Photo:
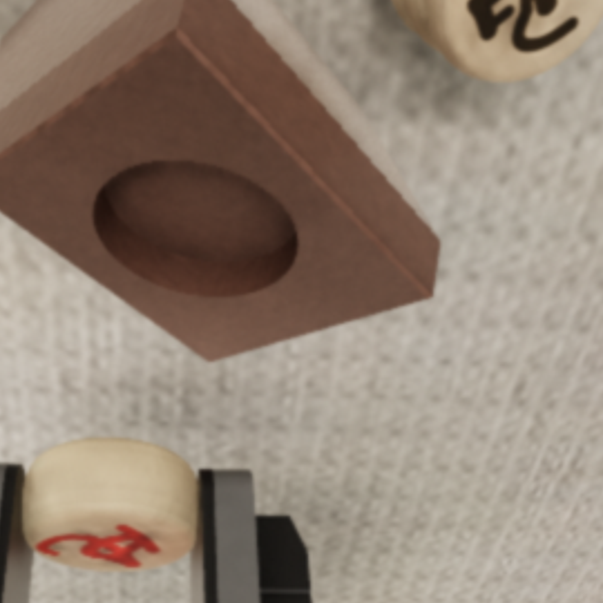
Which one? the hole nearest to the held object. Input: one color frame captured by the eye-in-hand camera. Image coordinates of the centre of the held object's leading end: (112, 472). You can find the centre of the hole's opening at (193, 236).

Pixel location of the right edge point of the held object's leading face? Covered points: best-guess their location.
(195, 478)

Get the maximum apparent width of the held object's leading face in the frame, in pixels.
168 px

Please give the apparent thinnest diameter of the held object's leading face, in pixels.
75 px

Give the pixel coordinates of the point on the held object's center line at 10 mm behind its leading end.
(109, 538)

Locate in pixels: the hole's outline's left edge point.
(92, 210)

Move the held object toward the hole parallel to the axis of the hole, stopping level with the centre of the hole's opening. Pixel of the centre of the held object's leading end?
(166, 253)

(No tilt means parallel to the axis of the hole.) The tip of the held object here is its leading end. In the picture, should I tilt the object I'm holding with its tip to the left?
No

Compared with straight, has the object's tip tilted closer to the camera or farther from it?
Farther from the camera.

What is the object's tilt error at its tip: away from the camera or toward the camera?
The tip is off by 6° away from the camera.

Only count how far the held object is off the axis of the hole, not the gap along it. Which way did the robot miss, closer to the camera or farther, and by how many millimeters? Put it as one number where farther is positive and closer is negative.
+5.8 mm

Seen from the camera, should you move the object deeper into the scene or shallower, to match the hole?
Shallower

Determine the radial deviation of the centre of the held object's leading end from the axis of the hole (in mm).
6.7 mm
